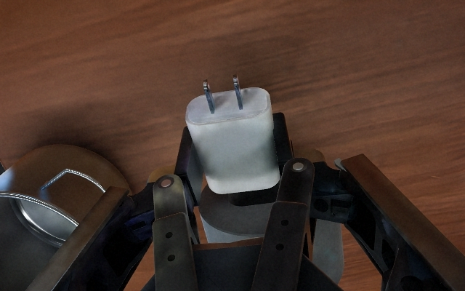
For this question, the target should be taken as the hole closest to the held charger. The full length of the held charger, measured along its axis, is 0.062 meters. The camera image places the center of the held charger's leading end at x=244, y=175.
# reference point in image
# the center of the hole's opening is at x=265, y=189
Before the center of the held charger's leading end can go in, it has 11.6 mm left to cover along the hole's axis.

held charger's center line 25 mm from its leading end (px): x=235, y=141
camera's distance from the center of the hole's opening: 20.1 cm
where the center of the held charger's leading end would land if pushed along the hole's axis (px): x=248, y=193
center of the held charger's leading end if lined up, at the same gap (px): x=262, y=170

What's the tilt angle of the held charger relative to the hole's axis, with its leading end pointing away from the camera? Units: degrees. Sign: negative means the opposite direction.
17

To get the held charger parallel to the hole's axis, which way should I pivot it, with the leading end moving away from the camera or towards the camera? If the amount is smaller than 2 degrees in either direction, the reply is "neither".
towards

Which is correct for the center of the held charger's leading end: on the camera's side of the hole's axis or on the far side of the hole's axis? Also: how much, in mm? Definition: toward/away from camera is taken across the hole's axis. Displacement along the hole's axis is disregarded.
0.7 mm to the camera's side

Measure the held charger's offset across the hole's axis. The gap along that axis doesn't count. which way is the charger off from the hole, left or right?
left

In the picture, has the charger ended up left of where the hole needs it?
Yes
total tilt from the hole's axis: 17 degrees
